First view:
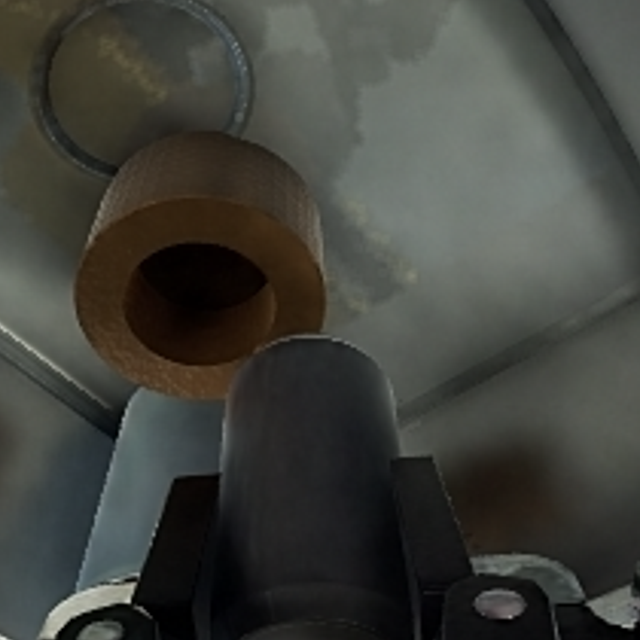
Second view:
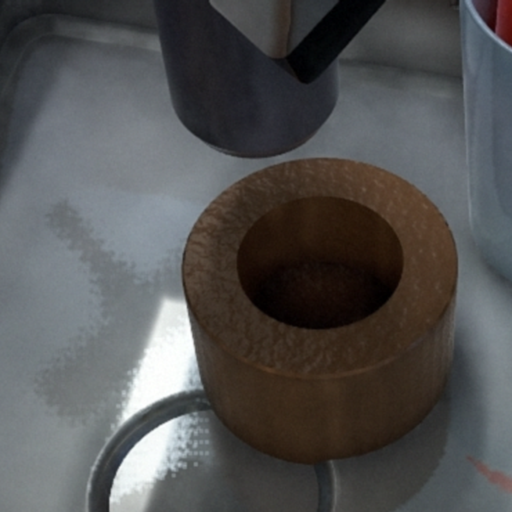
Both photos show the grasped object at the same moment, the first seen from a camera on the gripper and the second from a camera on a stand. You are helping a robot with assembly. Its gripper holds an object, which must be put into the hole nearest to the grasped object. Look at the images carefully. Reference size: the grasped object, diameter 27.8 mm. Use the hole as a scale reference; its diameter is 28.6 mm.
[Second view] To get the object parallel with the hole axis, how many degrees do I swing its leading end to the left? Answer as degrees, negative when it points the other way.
1
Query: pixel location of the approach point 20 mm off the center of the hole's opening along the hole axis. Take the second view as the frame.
[315, 185]
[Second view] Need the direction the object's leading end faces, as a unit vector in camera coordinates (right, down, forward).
[-0.02, 0.54, 0.84]
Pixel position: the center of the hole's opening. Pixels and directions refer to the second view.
[320, 260]
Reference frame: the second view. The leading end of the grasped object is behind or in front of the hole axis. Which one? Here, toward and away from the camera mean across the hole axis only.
behind
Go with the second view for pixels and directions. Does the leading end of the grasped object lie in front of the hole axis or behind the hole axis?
behind
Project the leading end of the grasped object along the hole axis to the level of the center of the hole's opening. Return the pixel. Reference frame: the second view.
[265, 181]
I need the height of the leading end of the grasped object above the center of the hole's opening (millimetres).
20.2
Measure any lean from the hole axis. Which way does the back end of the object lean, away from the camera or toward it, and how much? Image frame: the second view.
Toward the camera, 2 degrees.
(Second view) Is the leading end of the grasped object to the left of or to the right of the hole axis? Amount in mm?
8.4 mm left
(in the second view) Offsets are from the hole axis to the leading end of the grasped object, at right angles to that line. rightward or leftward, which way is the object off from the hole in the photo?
leftward
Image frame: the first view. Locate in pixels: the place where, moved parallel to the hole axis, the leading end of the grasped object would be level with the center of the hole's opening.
[306, 320]
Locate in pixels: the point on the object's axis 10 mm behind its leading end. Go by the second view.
[252, 62]
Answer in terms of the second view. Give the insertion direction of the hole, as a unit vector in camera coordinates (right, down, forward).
[-0.02, 0.57, 0.82]
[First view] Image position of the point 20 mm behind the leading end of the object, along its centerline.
[311, 473]
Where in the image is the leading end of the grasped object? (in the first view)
[309, 389]
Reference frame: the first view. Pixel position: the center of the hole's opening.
[198, 307]
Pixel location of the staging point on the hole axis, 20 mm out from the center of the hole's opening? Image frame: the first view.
[190, 376]
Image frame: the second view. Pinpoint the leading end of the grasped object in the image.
[257, 103]
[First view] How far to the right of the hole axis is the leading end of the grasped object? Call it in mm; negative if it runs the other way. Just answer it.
20.2
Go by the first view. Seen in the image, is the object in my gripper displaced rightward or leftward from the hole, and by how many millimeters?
Rightward, 20.2 mm
